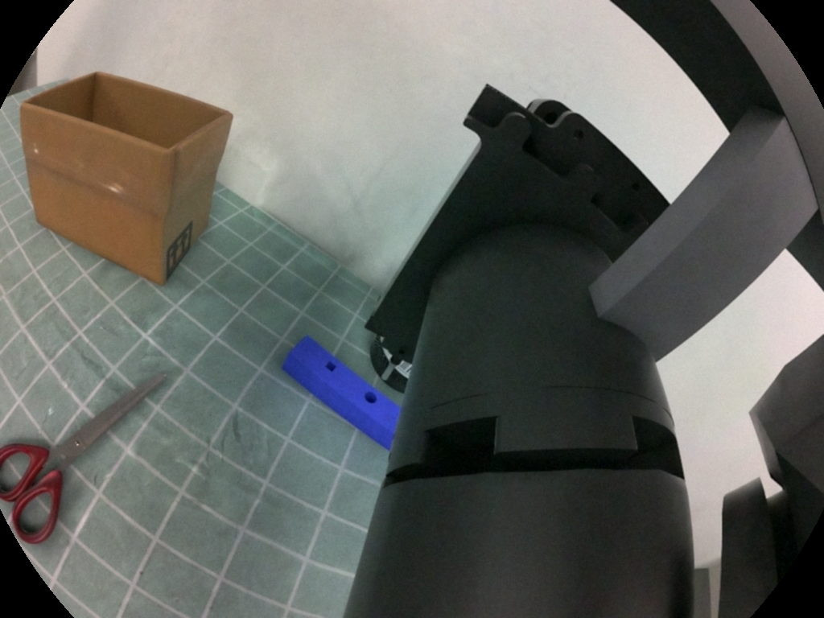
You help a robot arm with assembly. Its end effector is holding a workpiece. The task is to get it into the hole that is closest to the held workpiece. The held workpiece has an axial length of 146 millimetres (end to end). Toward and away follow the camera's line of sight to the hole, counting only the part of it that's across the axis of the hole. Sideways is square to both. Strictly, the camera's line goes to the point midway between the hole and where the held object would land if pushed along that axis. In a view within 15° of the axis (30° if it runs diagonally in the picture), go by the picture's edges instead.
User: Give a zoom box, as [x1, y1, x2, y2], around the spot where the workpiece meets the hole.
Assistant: [320, 350, 420, 450]
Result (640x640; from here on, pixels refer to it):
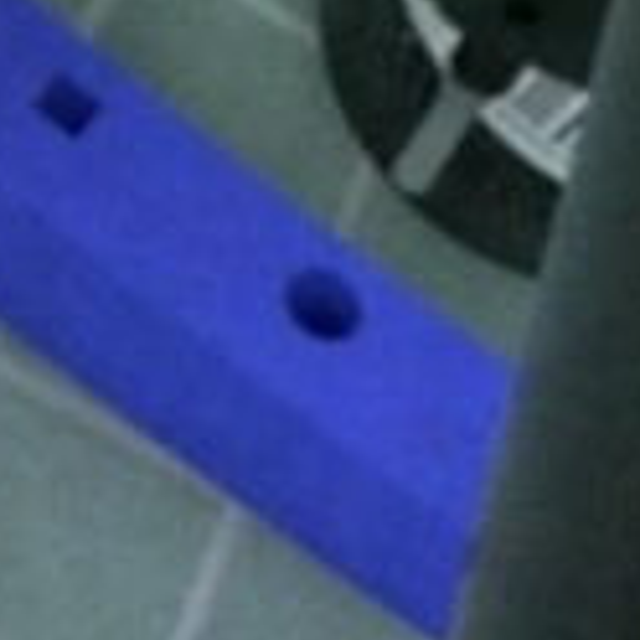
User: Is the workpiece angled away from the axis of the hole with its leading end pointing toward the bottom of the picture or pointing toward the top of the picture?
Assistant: down
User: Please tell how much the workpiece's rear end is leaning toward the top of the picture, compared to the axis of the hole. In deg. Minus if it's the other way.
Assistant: 11
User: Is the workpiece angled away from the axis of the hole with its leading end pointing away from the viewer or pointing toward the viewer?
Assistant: toward
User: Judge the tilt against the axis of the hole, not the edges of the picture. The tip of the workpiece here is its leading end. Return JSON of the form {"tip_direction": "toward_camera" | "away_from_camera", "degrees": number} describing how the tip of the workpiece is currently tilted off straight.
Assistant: {"tip_direction": "toward_camera", "degrees": 17}
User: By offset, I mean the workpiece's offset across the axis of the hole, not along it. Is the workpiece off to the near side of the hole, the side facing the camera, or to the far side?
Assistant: near
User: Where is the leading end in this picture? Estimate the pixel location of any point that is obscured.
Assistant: (407, 182)
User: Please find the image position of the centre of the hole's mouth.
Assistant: (323, 304)
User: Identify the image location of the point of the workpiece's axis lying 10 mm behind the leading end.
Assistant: (449, 118)
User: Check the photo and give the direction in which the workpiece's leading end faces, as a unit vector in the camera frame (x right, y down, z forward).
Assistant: [-0.50, 0.81, 0.31]
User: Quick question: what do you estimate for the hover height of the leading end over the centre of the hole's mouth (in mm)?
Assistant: 30
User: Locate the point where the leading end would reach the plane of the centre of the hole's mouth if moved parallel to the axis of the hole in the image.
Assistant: (293, 292)
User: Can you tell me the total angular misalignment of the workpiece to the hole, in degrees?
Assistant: 20
